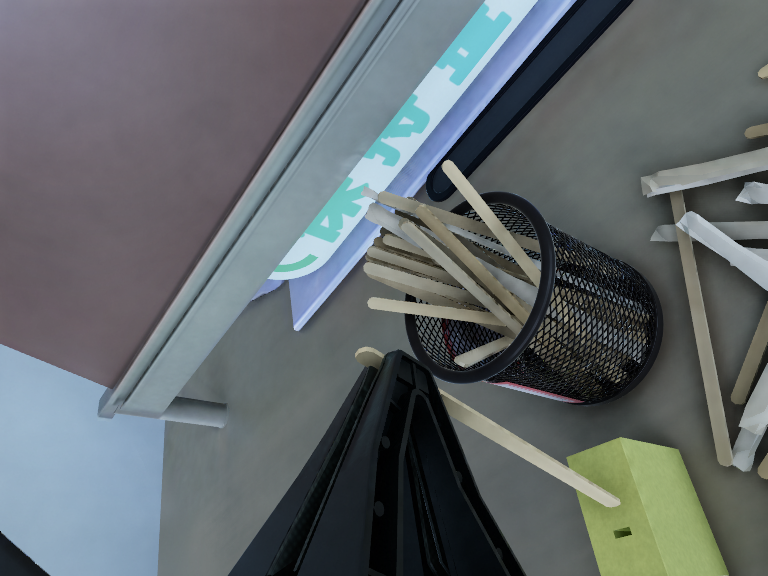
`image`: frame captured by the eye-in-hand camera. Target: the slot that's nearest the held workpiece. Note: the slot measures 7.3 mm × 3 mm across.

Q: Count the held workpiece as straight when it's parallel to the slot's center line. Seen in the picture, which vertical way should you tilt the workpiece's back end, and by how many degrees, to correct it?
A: Down, 13°

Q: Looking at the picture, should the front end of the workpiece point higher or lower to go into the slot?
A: higher

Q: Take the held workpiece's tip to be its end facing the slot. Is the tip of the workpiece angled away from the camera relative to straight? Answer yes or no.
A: yes

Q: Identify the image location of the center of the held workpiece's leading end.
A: [615, 504]

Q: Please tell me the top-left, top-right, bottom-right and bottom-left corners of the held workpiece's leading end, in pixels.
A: [609, 504], [621, 500], [622, 504], [610, 508]

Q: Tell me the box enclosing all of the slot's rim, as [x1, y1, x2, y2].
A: [613, 526, 632, 538]

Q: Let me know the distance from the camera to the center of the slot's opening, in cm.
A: 25.5 cm

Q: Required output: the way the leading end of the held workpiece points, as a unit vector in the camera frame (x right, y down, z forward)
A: [0.69, 0.49, 0.53]

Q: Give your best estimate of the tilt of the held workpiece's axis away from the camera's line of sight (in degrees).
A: 29 degrees

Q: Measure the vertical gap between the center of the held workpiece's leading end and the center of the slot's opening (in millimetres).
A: 5.2 mm

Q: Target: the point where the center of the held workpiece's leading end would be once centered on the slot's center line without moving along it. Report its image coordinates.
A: [615, 532]

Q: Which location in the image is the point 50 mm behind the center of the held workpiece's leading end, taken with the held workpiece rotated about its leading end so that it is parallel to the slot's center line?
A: [535, 497]

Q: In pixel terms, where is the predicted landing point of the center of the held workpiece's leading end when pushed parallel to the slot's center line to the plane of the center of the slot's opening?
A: [623, 505]
